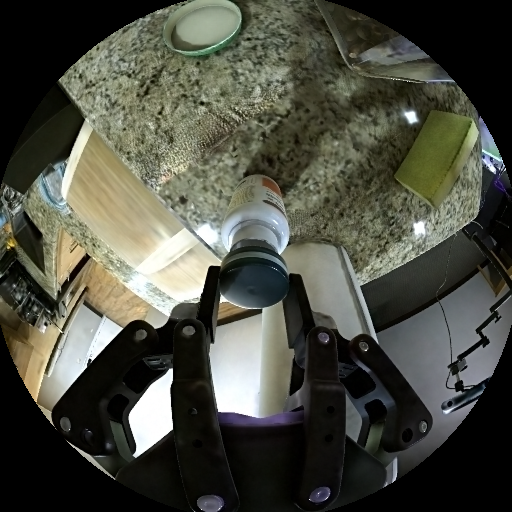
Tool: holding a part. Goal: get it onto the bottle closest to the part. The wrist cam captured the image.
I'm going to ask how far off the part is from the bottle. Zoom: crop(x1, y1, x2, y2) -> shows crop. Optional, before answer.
crop(180, 210, 300, 330)
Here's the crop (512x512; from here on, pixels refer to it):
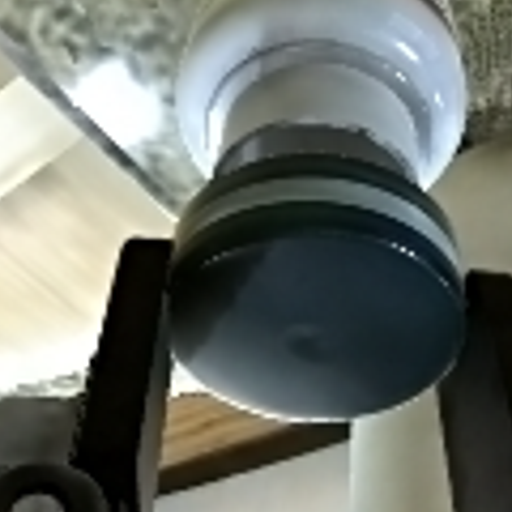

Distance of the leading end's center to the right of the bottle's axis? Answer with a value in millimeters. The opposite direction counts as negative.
0.5

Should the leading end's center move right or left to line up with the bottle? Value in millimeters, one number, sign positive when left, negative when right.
0.5

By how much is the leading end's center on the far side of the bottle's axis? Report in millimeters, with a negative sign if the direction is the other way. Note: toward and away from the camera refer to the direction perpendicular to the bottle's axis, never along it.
1.6

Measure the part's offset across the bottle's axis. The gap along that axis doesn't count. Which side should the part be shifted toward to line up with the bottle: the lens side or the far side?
the lens side

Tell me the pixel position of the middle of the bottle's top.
[314, 204]

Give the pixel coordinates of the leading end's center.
[314, 266]

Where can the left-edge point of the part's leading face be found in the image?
[171, 257]

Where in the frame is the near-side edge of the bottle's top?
[319, 116]

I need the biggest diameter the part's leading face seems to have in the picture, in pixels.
288

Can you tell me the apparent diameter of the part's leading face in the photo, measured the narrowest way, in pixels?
204

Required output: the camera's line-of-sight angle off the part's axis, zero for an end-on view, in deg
45

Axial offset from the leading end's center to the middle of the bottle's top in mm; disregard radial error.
11.1 mm

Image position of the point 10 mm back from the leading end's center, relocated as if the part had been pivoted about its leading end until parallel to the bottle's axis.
[311, 321]

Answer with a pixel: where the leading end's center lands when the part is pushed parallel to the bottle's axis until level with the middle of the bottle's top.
[317, 212]

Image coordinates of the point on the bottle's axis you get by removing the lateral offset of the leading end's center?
[311, 258]
